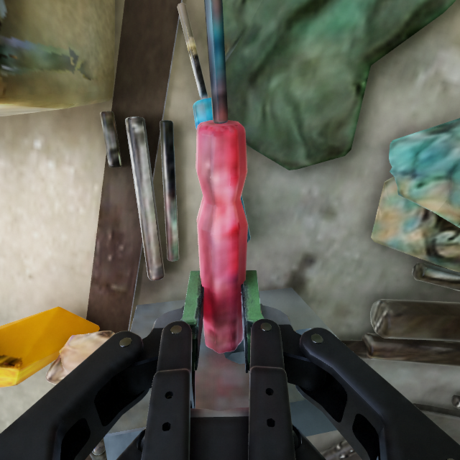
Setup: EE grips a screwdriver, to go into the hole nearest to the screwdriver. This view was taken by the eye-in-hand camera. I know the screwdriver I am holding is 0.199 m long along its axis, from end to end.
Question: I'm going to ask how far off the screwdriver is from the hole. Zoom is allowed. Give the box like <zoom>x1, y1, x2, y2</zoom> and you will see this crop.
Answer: <zoom>110, 180, 350, 420</zoom>
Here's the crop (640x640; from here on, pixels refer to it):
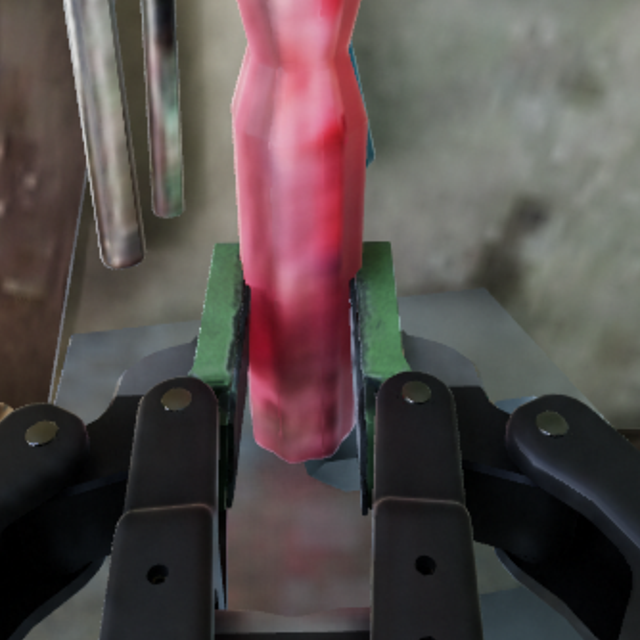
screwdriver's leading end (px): (302, 423)
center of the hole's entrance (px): (355, 453)
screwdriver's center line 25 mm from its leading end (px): (300, 344)
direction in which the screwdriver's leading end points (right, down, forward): [0.01, 0.86, 0.51]
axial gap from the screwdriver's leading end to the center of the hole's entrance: 7.8 mm
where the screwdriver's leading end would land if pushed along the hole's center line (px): (303, 453)
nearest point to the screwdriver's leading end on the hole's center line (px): (355, 423)

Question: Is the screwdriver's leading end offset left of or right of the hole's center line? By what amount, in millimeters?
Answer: 11.8 mm left

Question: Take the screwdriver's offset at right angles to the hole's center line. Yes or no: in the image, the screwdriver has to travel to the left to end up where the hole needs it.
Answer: No

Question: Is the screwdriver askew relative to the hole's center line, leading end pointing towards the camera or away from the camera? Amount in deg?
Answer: 17° away

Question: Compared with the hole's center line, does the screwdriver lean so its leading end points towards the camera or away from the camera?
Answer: away
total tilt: 17°
